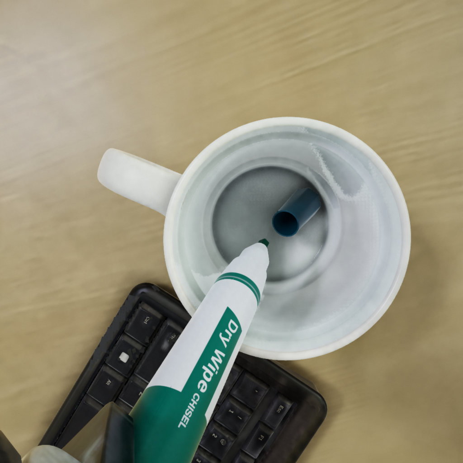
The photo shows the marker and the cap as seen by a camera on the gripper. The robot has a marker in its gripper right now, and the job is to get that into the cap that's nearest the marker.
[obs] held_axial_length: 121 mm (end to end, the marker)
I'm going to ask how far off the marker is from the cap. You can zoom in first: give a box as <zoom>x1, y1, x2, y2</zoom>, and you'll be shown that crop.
<zoom>220, 180, 340, 300</zoom>
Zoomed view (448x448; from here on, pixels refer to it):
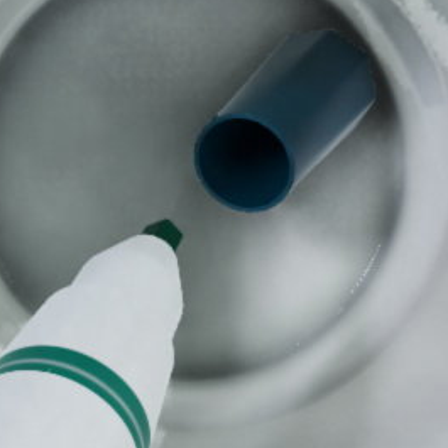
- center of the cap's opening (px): [243, 163]
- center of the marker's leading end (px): [161, 229]
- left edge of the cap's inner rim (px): [198, 154]
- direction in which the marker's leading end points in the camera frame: [0.34, -0.48, 0.81]
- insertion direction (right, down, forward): [0.46, -0.38, 0.80]
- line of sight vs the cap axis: 30 degrees
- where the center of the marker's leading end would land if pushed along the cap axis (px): [246, 142]

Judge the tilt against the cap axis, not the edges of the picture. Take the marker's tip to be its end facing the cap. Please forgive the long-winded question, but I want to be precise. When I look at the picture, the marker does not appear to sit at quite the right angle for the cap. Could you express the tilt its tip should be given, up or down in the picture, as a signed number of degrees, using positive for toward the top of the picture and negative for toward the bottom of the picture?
-5°

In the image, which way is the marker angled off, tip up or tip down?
Tip up

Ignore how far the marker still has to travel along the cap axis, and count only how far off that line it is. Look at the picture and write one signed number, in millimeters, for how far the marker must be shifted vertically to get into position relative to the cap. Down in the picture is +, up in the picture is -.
+3.1 mm

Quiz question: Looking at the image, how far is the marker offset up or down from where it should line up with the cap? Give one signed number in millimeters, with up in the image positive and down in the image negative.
+3.1 mm

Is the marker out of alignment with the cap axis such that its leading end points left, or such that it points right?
left

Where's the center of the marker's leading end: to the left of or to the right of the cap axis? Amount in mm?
0.2 mm right

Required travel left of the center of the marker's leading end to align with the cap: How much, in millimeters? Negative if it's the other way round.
0.2
